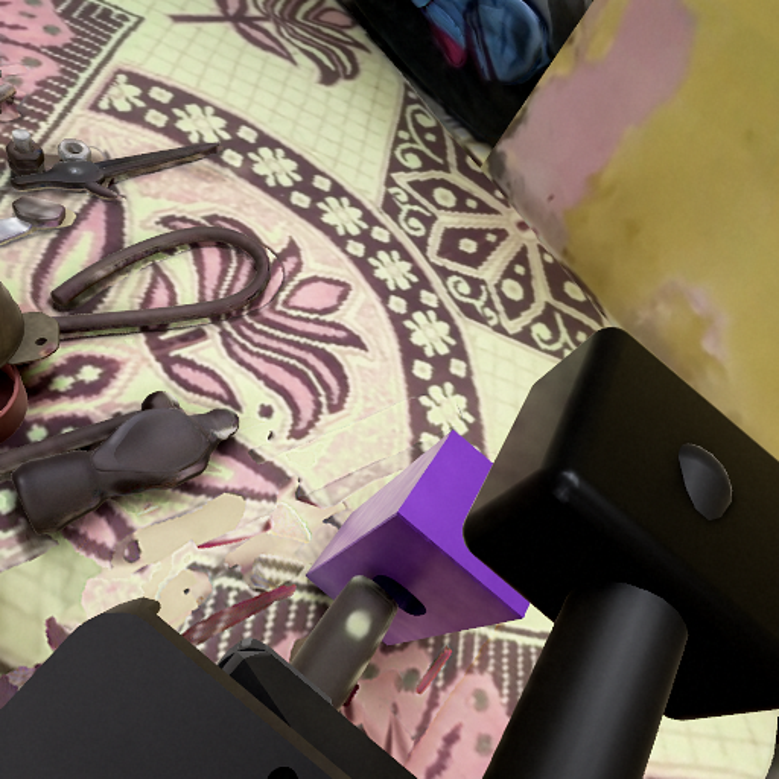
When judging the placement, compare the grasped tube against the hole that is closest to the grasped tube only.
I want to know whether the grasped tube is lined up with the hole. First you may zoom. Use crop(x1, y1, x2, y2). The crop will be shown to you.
crop(290, 530, 470, 710)
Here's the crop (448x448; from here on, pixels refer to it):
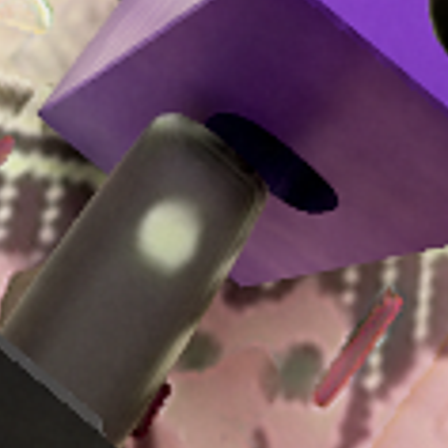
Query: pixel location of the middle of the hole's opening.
(269, 163)
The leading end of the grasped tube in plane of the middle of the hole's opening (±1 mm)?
No
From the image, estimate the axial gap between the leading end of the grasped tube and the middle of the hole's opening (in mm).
3.2
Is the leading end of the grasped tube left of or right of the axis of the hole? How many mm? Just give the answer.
7.1 mm left
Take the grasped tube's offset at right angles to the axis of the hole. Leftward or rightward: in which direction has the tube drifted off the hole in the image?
Leftward
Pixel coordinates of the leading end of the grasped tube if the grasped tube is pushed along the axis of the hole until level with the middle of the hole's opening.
(225, 133)
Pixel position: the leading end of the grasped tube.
(213, 153)
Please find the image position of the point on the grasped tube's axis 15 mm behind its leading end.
(150, 250)
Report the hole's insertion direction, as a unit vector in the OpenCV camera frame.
[0.52, -0.61, 0.60]
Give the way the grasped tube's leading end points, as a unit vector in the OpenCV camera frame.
[0.53, -0.62, 0.58]
